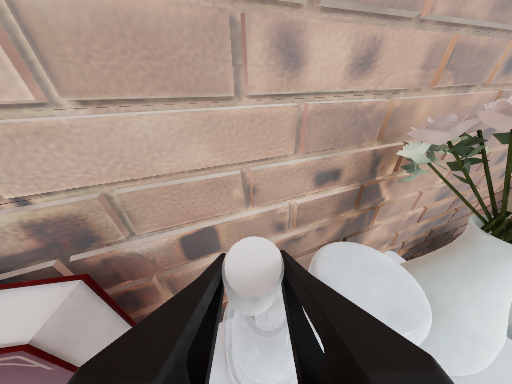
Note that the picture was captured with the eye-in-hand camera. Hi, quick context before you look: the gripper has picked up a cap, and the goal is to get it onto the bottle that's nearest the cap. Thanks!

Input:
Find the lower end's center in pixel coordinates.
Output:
(252, 281)
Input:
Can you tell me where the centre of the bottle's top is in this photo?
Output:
(267, 286)
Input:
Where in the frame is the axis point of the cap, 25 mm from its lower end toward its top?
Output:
(253, 266)
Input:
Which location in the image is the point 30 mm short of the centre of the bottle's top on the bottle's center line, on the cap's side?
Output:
(267, 258)
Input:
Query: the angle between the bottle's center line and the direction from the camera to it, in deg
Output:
28°
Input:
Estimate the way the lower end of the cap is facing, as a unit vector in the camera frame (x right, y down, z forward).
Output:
[-0.03, 0.74, 0.67]
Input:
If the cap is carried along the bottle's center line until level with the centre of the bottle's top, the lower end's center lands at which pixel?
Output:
(252, 286)
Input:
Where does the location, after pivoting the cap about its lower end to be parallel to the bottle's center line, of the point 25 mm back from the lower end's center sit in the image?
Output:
(250, 258)
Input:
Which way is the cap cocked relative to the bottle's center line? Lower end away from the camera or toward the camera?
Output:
away
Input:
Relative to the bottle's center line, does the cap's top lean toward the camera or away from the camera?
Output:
toward
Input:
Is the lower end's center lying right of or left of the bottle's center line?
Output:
left
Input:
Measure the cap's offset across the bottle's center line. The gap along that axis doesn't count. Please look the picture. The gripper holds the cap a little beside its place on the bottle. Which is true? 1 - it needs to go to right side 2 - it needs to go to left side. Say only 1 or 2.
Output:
1
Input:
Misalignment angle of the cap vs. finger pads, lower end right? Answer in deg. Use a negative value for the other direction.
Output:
0
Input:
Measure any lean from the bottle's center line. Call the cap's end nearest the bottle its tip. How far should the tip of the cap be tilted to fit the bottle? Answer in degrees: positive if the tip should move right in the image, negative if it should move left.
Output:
+4°
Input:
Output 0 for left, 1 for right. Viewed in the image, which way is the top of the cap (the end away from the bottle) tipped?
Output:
1
